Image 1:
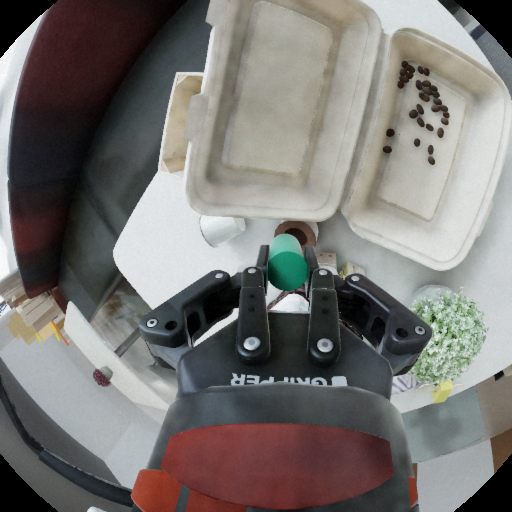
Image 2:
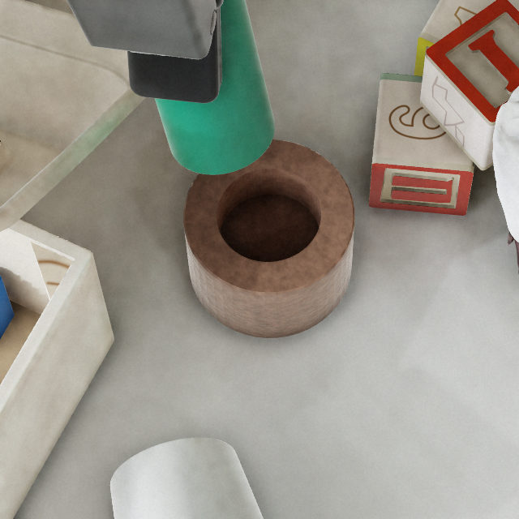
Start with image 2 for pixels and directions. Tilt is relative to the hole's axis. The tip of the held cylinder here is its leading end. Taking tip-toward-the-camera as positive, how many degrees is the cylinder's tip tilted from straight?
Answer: 14.7 degrees
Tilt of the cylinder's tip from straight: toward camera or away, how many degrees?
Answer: Toward, 14.7°
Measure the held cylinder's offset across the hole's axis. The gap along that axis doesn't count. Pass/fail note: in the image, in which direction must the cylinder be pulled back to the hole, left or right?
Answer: Right
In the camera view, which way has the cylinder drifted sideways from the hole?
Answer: To the left
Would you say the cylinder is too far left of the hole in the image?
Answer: Yes
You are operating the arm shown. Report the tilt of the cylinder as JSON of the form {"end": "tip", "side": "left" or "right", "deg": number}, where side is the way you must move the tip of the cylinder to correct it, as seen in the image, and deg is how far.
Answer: {"end": "tip", "side": "left", "deg": 8.5}
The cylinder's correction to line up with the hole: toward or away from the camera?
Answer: Toward
